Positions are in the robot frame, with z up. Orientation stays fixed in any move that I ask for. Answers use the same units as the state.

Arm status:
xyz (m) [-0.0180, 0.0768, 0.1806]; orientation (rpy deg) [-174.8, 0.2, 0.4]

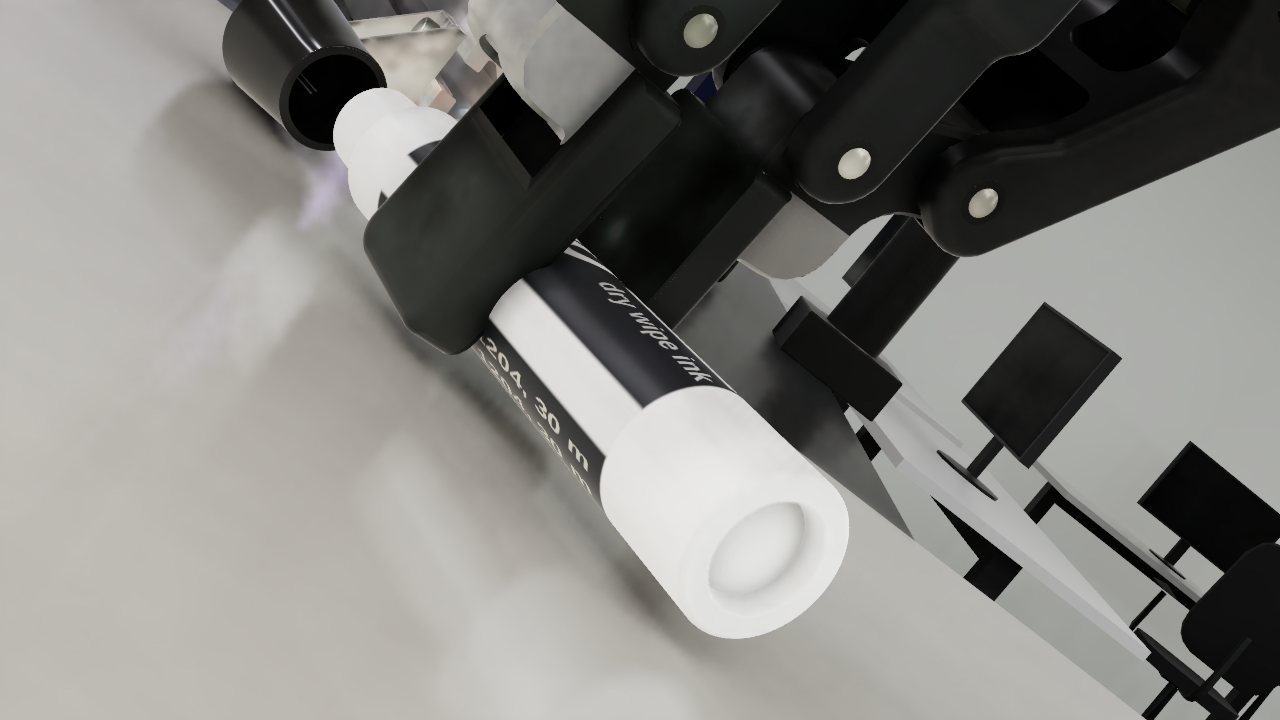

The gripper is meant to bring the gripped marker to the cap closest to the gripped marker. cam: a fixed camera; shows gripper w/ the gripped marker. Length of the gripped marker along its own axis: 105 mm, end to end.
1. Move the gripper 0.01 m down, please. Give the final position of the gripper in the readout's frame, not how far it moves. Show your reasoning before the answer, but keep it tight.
Now at [-0.0180, 0.0768, 0.1806]
Move by [0.0000, 0.0000, -0.0100]
x: -0.0180 + 0.0000 = -0.0180
y: 0.0768 + 0.0000 = 0.0768
z: 0.1806 - 0.0100 = 0.1706
Final answer: [-0.0180, 0.0768, 0.1706]
